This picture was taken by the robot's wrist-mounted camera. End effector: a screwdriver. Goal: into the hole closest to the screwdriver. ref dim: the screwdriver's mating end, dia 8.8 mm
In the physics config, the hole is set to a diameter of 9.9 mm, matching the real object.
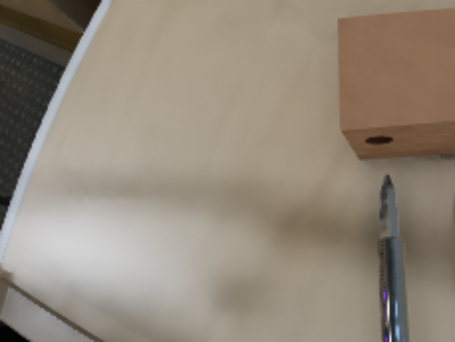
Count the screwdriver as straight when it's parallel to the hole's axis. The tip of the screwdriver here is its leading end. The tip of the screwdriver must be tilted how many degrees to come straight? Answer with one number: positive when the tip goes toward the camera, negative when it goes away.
+5.3°
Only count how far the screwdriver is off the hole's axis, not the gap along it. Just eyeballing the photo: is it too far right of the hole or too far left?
It's too far right.
